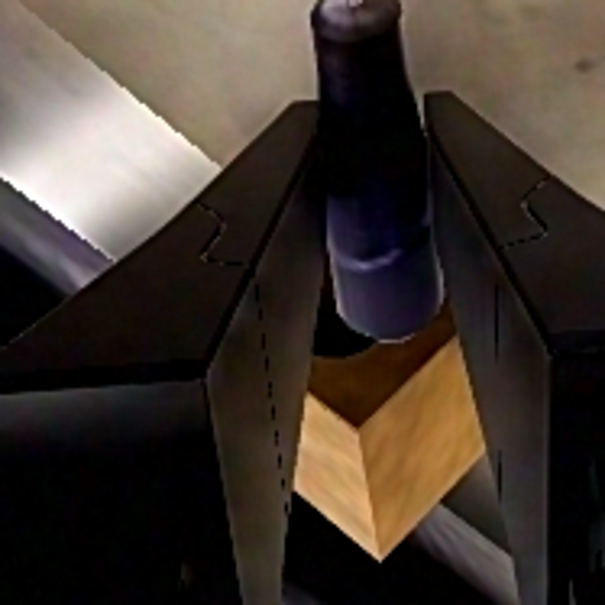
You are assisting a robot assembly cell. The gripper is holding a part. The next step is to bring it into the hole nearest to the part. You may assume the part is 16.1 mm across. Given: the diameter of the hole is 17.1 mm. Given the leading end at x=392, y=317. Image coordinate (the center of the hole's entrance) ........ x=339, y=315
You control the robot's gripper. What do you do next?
Move the part 8 mm to the left and 18 mm away from the viewer. Then guide it straight in.
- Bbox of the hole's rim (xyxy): [288, 276, 390, 357]
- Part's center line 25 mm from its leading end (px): x=377, y=192
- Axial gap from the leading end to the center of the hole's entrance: 18 mm
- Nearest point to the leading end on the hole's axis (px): x=326, y=237
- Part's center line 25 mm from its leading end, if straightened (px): x=375, y=196
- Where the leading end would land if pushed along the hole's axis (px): x=403, y=396
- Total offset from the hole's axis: 20 mm
